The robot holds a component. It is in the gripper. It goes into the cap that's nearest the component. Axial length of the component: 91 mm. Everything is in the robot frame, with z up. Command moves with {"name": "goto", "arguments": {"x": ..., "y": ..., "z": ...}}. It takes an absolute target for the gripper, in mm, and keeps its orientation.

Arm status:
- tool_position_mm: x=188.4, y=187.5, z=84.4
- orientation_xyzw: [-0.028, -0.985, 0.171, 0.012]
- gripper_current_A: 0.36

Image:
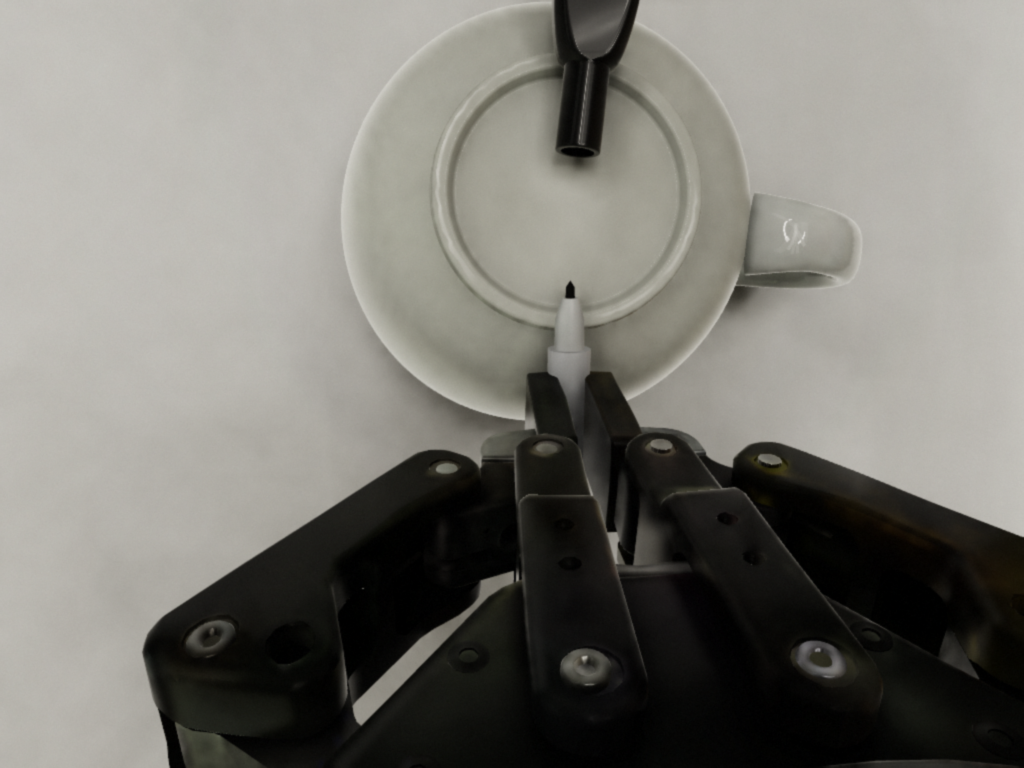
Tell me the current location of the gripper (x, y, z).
x=188.4, y=187.5, z=84.4
